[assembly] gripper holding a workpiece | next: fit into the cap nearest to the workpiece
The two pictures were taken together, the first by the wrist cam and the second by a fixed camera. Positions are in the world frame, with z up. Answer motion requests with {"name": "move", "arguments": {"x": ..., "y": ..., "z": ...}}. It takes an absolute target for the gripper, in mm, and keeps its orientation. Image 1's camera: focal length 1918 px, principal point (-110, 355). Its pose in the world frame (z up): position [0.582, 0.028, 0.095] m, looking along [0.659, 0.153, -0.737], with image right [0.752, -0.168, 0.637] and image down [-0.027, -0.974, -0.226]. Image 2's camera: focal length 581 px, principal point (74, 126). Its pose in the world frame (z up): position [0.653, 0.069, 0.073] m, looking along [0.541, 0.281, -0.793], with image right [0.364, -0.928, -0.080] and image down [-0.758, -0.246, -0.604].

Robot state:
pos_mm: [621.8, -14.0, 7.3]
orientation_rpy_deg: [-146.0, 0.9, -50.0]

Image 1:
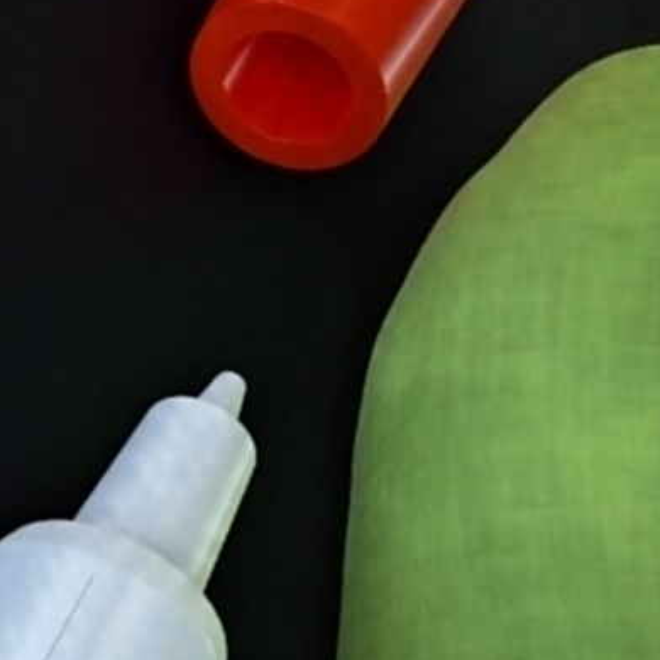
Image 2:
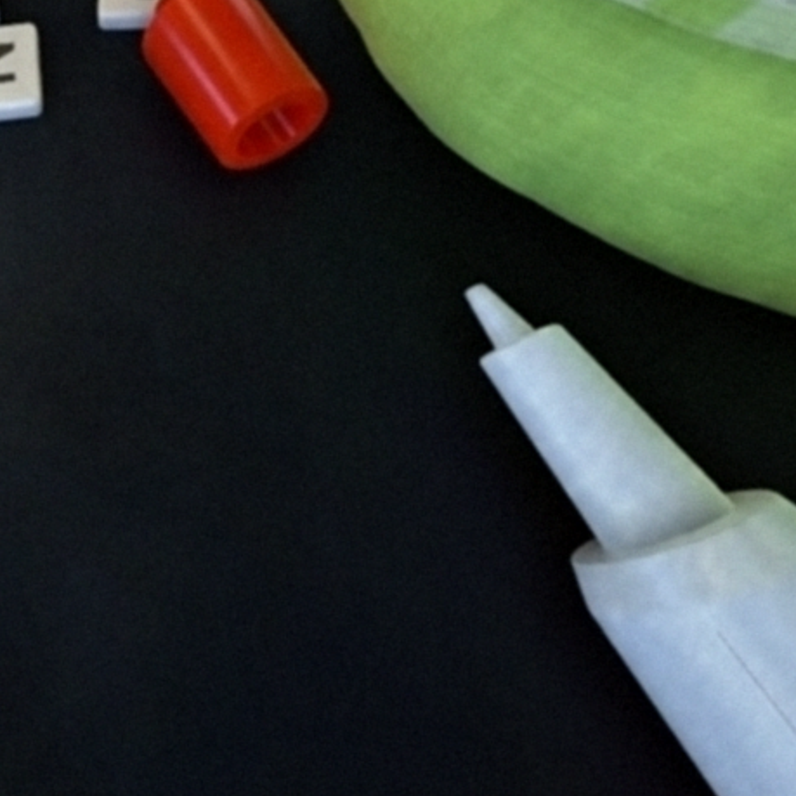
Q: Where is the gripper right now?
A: [621.8, -14.0, 7.3]

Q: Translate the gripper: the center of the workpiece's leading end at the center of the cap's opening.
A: {"name": "move", "arguments": {"x": 637.1, "y": 9.2, "z": 5.9}}
